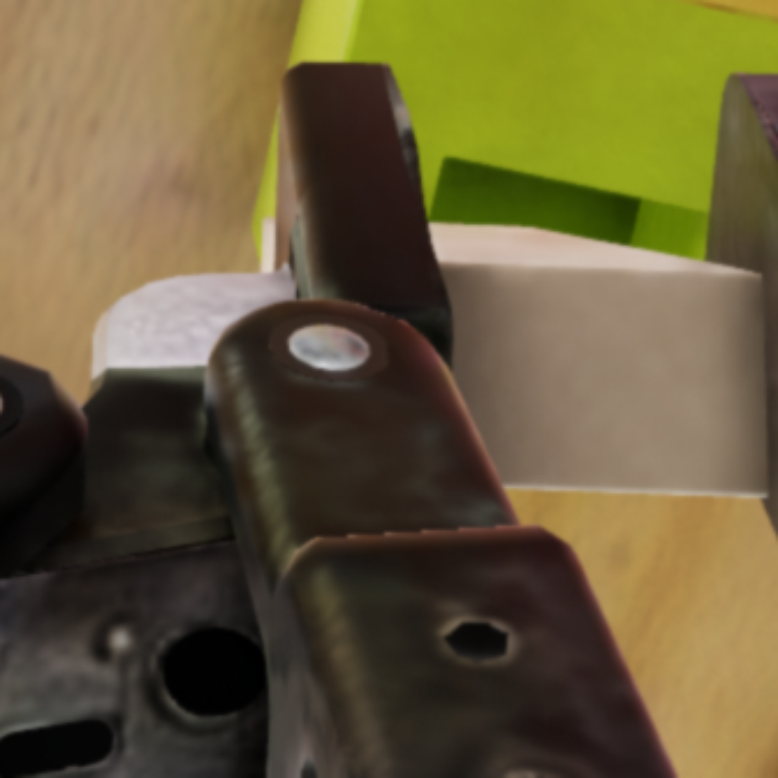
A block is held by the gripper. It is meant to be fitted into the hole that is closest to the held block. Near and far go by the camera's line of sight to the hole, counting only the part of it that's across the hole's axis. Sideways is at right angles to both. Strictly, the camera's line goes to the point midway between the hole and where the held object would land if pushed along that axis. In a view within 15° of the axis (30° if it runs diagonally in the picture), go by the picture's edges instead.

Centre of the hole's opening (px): [563, 263]
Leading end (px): [395, 297]
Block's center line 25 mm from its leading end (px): [442, 318]
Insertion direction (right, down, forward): [0.00, -0.10, 1.00]
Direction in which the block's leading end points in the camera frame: [-0.04, 0.09, 0.99]
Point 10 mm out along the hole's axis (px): [583, 291]
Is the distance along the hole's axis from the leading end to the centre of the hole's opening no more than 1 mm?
No
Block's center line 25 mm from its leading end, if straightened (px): [430, 377]
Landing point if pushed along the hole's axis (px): [388, 281]
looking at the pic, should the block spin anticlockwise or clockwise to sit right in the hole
clockwise
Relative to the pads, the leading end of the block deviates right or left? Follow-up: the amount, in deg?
2 degrees left
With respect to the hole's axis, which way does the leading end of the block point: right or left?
Left
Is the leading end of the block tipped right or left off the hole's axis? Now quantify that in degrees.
7 degrees left
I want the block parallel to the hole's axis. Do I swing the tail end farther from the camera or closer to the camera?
Farther
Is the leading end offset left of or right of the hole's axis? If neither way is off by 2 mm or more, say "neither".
Left
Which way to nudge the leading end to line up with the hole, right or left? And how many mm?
14.8 mm right
